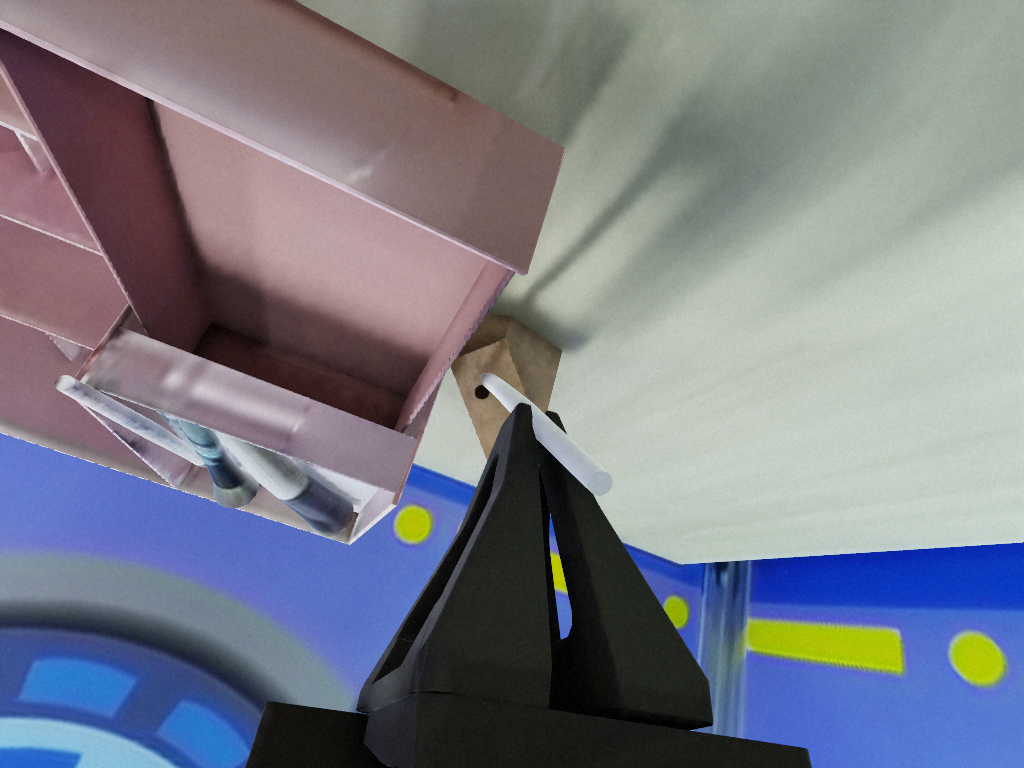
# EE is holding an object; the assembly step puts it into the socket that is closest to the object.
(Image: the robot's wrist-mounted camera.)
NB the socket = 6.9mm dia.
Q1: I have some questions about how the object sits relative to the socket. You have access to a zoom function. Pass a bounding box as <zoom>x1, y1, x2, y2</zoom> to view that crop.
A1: <zoom>440, 320, 540, 420</zoom>
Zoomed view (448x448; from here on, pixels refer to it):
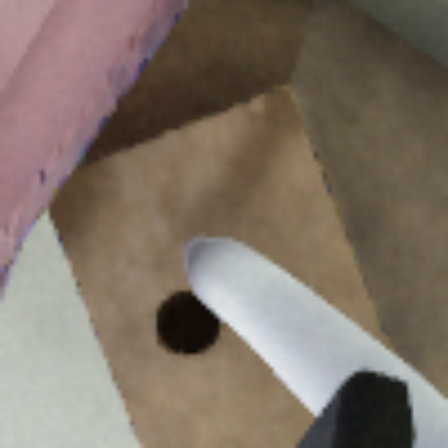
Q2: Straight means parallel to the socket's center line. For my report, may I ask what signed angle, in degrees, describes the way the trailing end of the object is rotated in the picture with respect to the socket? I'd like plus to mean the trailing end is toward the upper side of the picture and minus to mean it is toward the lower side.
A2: -8°
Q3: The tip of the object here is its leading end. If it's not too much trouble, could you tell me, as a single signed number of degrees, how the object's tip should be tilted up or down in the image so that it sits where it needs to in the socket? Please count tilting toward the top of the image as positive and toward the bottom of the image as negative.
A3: -8°
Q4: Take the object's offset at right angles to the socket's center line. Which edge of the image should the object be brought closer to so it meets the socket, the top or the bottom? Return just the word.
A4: bottom
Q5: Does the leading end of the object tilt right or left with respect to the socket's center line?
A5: Left
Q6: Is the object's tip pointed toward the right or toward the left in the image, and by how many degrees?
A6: Toward the left, 10°
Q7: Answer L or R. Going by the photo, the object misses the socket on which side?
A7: R
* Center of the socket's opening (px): (186, 324)
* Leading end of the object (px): (197, 252)
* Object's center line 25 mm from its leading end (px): (240, 291)
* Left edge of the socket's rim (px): (152, 324)
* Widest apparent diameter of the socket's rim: 69 px
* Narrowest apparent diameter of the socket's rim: 67 px
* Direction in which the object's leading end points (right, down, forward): [-0.21, -0.15, 0.97]
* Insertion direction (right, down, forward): [-0.04, 0.00, 1.00]
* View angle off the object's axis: 12°
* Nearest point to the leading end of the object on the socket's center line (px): (186, 325)
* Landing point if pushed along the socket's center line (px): (197, 252)
